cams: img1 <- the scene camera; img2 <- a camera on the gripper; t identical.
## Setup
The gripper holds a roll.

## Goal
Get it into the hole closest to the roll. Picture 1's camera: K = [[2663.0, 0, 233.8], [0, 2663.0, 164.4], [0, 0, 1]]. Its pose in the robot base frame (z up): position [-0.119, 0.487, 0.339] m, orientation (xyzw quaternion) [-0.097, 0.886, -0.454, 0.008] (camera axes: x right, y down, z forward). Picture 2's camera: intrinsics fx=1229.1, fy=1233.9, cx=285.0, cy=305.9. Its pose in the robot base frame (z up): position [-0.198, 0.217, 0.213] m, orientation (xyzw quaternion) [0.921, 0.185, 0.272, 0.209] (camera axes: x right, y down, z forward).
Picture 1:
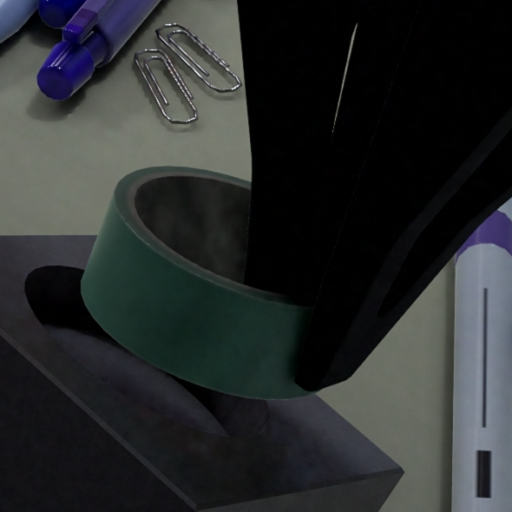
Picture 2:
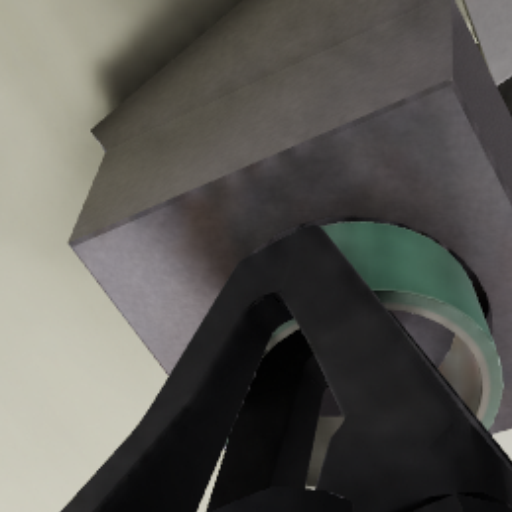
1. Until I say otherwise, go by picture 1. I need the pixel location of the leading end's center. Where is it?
(208, 325)
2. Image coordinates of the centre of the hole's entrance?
(148, 349)
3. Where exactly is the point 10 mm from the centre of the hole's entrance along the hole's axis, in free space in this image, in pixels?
(179, 299)
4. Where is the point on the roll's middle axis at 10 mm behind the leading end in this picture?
(229, 271)
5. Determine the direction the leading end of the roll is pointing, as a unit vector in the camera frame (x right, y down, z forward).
[-0.33, 0.87, 0.37]
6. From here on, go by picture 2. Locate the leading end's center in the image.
(344, 332)
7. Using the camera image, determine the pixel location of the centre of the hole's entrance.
(355, 329)
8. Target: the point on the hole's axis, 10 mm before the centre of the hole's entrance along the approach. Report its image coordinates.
(352, 368)
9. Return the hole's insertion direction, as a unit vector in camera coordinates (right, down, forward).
[0.10, -0.61, 0.79]
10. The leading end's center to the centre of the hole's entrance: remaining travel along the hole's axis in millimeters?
10.9 mm
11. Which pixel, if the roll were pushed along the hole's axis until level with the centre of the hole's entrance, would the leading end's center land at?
(348, 291)
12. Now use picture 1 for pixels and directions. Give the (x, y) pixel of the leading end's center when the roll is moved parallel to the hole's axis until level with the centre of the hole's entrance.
(173, 379)
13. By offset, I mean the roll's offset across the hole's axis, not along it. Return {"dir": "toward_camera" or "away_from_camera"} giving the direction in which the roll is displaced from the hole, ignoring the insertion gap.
{"dir": "toward_camera"}
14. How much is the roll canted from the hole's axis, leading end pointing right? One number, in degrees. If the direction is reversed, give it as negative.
10.0
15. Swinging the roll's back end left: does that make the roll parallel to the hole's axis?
no
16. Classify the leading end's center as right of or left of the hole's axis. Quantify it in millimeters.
6.0 mm right
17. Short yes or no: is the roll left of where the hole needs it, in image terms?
No
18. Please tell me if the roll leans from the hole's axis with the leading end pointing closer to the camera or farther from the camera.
farther
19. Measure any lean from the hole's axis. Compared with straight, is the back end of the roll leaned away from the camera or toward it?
Toward the camera
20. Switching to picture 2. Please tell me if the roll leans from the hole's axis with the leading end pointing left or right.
left
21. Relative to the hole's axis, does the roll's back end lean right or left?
right
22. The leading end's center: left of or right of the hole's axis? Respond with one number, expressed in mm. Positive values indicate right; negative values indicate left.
-1.8
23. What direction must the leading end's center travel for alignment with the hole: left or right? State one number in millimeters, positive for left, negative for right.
-1.8
